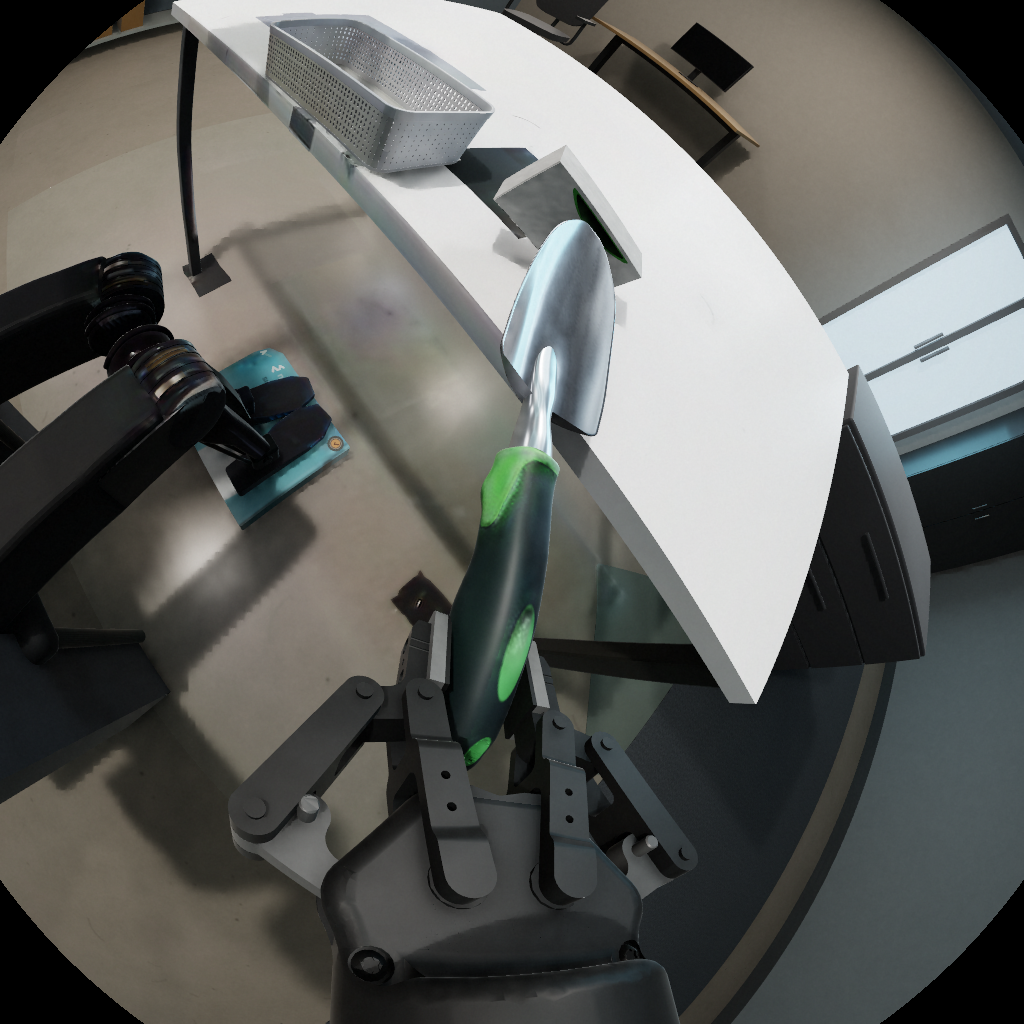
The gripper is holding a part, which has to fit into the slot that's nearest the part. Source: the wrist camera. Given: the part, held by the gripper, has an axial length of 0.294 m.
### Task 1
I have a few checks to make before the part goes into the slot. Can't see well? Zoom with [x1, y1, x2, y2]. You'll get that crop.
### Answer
[280, 40, 720, 480]
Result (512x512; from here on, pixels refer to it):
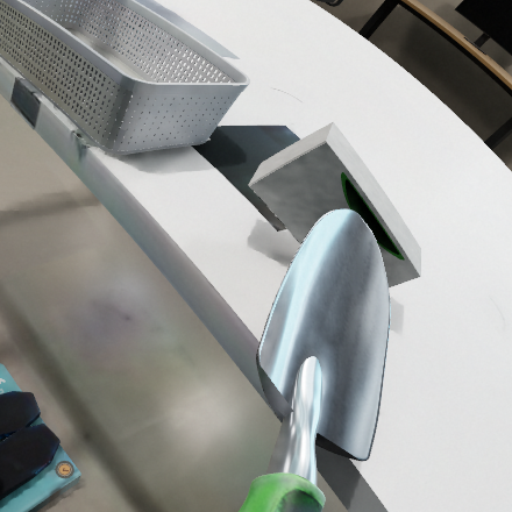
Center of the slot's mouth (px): (368, 220)
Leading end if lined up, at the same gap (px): (366, 230)

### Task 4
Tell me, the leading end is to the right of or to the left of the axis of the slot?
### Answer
Left

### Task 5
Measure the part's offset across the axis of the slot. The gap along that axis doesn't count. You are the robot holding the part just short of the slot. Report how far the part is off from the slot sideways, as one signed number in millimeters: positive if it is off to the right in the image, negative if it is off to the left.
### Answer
-1.7 mm
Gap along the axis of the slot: 11.9 mm
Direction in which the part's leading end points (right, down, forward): [0.28, -0.93, 0.24]
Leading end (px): (364, 221)
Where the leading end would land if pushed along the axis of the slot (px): (366, 211)

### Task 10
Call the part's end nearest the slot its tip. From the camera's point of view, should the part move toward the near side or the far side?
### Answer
Toward the far side.

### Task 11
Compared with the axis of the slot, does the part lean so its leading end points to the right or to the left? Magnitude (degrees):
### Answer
5 degrees right

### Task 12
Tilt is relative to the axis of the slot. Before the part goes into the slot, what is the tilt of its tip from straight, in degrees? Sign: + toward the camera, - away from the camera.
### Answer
+8°

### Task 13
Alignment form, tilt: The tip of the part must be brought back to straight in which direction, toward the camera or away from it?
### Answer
The tip must be brought back 8° away from the camera.
